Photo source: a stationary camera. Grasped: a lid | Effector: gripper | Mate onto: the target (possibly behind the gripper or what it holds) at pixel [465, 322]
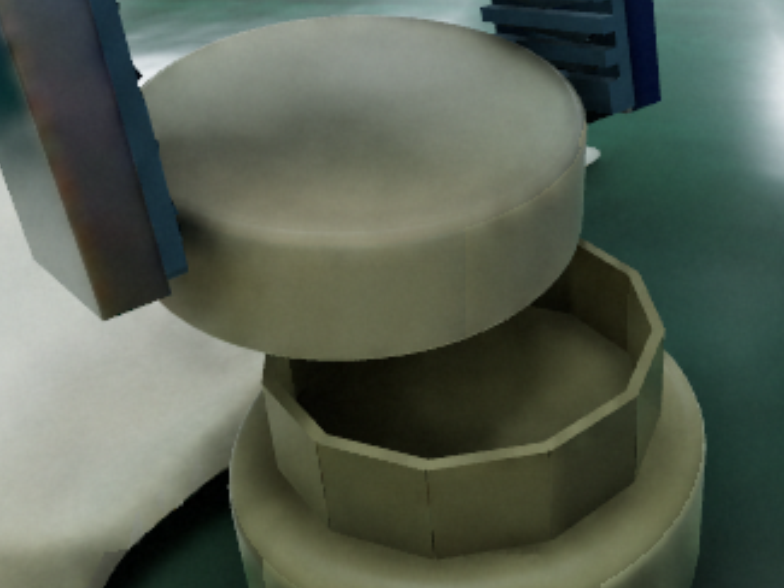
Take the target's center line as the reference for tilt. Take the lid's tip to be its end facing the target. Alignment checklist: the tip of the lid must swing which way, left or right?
right
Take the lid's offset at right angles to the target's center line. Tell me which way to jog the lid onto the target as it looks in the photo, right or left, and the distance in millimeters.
Right, 10.4 millimeters
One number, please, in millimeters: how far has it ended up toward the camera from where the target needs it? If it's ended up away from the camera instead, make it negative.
-12.2 mm
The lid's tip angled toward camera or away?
away
